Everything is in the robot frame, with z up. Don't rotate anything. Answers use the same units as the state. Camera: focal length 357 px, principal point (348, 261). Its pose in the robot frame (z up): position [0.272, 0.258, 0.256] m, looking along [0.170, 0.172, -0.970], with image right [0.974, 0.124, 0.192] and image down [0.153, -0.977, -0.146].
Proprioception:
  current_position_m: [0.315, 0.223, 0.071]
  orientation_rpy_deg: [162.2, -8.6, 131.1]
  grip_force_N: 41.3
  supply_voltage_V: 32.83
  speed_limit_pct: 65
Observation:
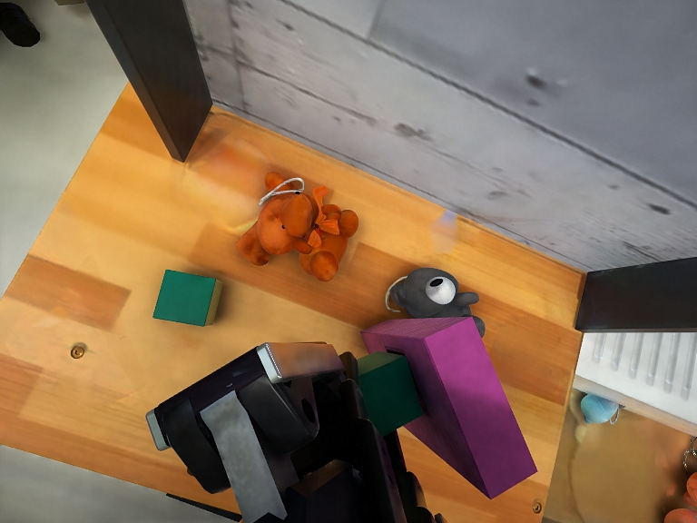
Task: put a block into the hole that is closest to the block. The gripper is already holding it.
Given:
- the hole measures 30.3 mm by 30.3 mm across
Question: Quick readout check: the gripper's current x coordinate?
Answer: 0.315
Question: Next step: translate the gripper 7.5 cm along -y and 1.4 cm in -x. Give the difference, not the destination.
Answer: [-0.014, -0.075, 0.000]
